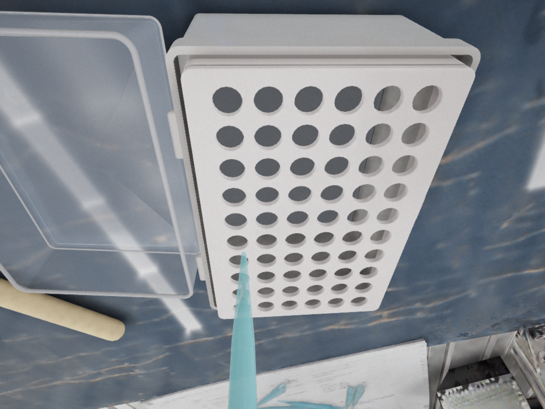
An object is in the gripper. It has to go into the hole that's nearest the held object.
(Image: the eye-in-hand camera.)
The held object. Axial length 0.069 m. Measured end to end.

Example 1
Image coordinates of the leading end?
(243, 253)

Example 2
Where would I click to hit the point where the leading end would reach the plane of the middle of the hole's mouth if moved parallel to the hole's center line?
(243, 239)

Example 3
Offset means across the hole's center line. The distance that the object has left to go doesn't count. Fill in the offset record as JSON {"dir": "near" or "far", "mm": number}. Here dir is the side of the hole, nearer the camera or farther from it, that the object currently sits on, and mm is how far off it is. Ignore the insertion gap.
{"dir": "near", "mm": 2.1}

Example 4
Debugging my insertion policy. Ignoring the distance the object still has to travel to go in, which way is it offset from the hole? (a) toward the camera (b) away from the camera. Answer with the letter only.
a

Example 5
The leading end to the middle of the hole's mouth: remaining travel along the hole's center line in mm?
6.6 mm

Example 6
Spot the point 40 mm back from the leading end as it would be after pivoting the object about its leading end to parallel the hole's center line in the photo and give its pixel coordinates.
(245, 376)

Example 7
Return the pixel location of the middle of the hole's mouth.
(237, 243)

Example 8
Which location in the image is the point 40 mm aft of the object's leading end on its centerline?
(242, 375)

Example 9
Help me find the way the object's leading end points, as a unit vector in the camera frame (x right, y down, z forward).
[-0.06, -0.64, 0.76]

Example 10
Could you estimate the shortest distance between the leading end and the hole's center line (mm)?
3.1 mm
